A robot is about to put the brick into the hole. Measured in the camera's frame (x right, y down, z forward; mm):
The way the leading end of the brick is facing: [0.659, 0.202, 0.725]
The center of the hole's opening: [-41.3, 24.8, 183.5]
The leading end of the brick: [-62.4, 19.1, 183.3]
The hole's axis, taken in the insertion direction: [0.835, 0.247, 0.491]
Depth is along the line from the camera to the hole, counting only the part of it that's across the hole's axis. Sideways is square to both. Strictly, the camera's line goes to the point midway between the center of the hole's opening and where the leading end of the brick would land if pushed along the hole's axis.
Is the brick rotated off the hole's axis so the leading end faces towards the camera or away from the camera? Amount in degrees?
Away, 17°
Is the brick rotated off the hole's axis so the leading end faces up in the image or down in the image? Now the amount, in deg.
Up, 3°
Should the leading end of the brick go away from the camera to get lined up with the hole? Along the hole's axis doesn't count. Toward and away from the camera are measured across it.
No
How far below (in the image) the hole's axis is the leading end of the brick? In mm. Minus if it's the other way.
-1.5
